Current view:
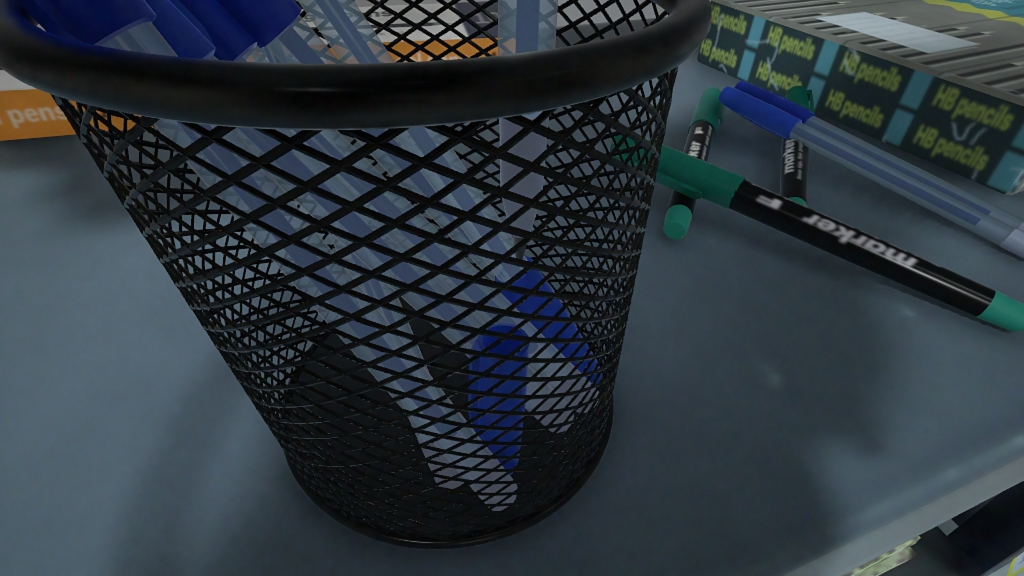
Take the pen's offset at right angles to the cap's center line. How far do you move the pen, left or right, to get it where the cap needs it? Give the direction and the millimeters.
2.2 mm left
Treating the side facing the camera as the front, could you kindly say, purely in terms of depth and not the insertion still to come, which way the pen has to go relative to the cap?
Toward the front
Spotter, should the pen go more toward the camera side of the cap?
Yes
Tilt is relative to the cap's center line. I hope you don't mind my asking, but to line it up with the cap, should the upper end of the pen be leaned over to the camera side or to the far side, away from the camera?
Camera side
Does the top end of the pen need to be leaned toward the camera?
Yes
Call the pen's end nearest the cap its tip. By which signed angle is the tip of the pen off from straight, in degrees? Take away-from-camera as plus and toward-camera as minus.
-6°
